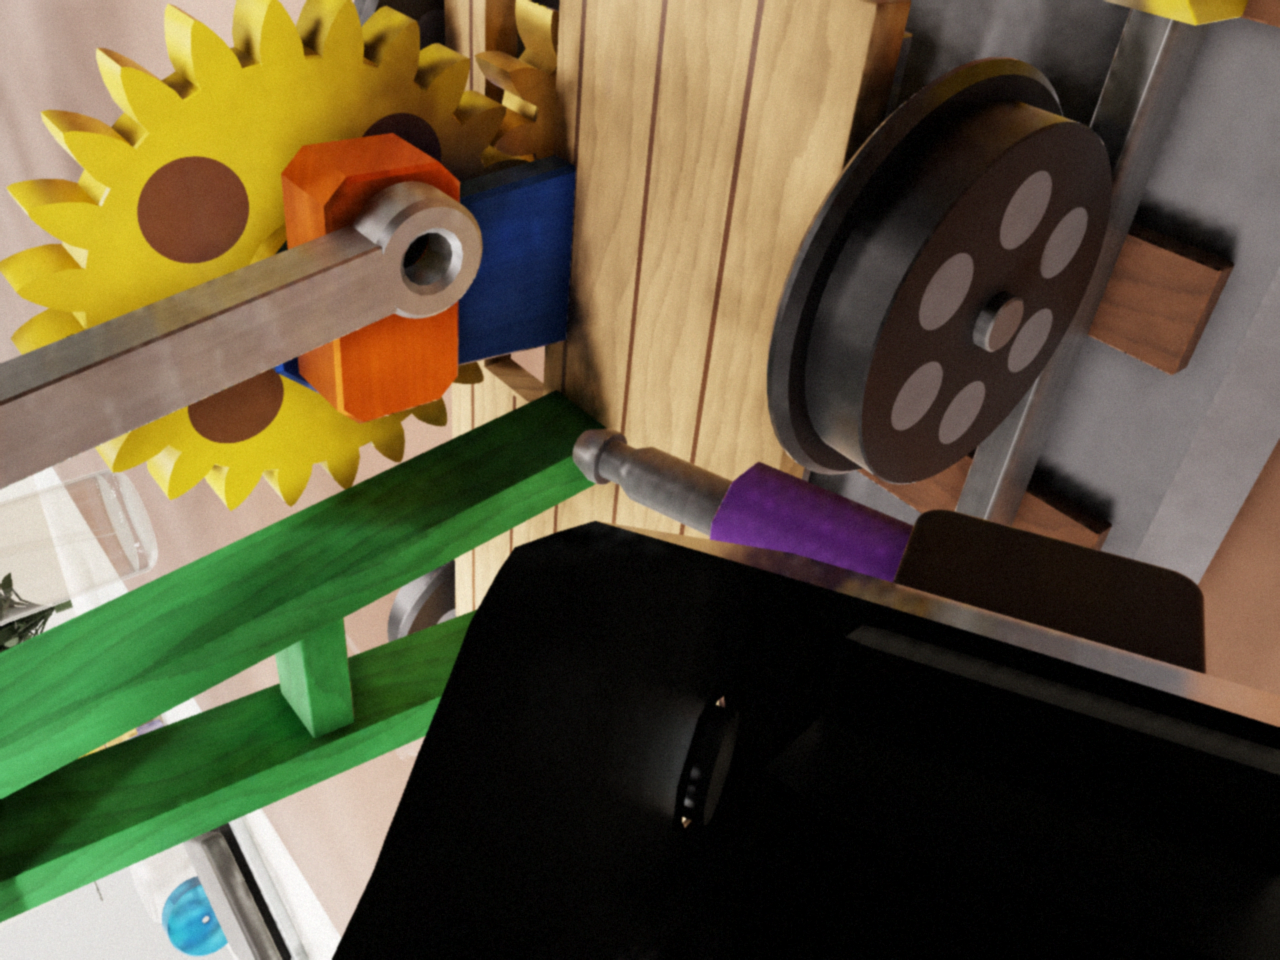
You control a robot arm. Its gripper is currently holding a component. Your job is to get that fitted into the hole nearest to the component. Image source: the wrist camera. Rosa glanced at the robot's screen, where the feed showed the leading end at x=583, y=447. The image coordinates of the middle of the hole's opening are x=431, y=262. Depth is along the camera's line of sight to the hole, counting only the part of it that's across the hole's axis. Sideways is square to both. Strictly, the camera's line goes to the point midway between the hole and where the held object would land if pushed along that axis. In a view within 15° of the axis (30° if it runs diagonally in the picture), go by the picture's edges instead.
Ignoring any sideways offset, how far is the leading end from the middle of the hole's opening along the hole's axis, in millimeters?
28.2 mm
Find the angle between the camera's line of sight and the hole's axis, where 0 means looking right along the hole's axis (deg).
39.5
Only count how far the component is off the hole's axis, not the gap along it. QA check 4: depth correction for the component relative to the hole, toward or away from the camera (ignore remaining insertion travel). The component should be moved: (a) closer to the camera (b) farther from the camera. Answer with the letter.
a
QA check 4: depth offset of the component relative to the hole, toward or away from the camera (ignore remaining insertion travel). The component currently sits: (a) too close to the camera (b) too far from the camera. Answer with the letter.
b
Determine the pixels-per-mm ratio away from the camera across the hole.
6.9
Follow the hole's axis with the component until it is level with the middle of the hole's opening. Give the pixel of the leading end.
x=441, y=336
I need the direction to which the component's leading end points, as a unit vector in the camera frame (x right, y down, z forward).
[-0.80, -0.36, 0.47]
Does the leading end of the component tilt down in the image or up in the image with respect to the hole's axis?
down
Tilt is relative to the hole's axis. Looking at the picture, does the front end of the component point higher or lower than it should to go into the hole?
lower
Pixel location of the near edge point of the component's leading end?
x=573, y=439
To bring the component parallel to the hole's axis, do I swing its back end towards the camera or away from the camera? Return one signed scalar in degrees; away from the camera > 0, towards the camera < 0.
-6.2
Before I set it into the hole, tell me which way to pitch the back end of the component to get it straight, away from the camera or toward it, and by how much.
Toward the camera by 6.2°
